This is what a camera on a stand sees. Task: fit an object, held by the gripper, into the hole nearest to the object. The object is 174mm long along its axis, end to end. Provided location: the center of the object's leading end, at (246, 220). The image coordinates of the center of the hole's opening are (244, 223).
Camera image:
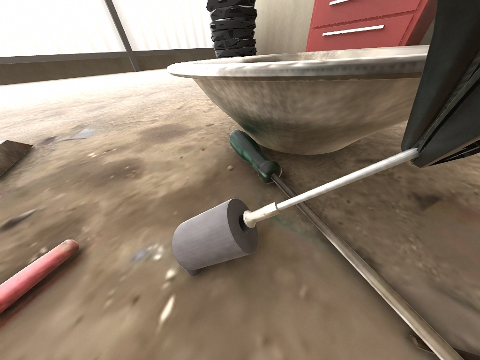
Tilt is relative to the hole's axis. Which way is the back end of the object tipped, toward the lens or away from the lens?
Toward the lens
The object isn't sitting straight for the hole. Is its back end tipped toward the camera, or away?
Toward
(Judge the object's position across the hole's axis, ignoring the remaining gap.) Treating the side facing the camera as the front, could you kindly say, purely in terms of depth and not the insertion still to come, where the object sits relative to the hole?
In front of it
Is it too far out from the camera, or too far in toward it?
Too far in toward the camera, 3.9 mm.
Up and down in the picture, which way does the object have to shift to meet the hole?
Down
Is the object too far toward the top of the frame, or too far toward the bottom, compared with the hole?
Too far toward the top
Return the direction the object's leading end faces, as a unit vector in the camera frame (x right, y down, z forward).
[-0.76, 0.45, 0.47]
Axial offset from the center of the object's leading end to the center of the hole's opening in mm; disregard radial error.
4.1 mm
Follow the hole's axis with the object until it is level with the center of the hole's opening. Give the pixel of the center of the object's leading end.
(240, 222)
